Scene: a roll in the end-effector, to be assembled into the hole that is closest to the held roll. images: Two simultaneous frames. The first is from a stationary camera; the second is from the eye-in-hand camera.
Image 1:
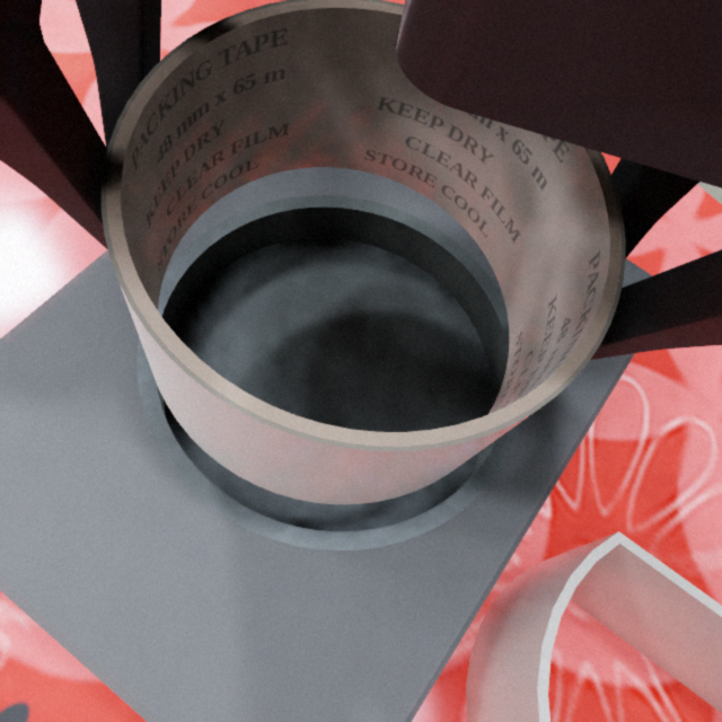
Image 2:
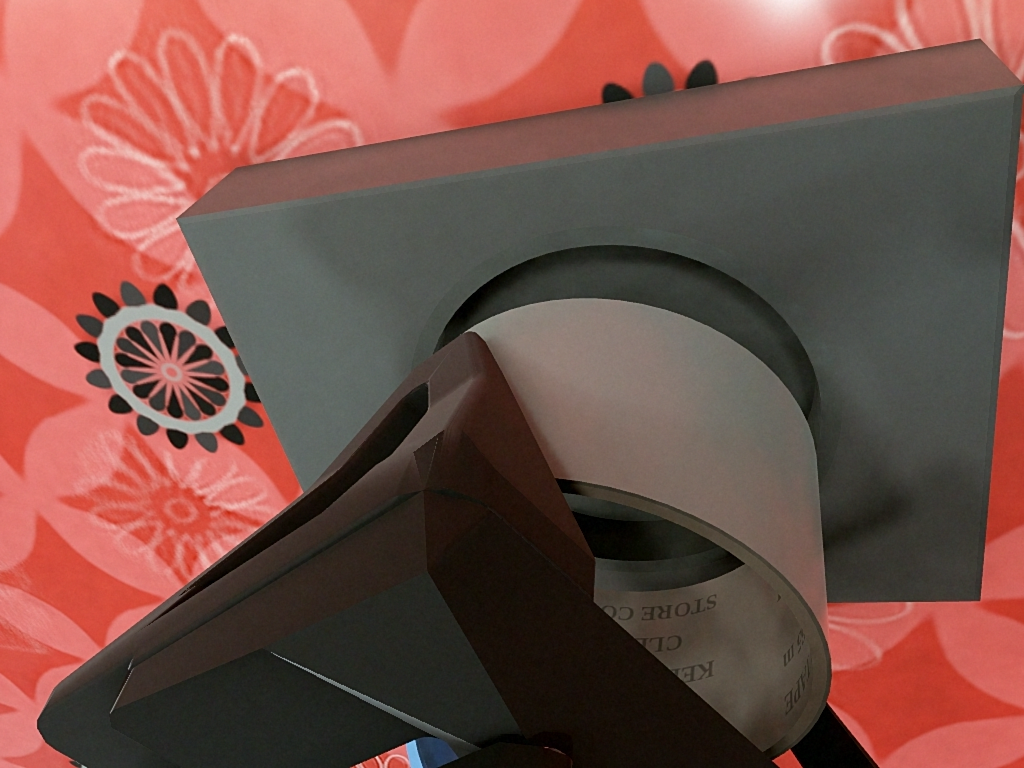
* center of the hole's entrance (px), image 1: (339, 351)
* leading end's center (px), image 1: (340, 314)
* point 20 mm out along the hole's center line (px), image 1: (349, 311)
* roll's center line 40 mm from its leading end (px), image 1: (373, 211)
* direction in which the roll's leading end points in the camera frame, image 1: [-0.16, 0.36, 0.92]
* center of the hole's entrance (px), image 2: (615, 422)
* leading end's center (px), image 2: (603, 469)
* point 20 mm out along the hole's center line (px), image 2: (606, 481)
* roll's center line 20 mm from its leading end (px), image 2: (589, 542)
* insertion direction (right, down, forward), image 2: [0.19, -0.57, 0.80]
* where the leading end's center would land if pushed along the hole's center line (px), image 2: (611, 416)
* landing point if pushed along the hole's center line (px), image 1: (332, 349)
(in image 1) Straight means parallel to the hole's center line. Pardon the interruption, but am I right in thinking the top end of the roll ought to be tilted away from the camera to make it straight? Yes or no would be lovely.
Yes
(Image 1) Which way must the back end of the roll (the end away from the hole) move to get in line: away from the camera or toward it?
Away from the camera
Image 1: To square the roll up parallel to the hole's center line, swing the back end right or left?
left
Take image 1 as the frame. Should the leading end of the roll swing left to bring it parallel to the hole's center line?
no
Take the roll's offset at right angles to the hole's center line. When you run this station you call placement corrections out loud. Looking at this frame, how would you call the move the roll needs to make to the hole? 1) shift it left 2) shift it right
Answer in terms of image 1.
2
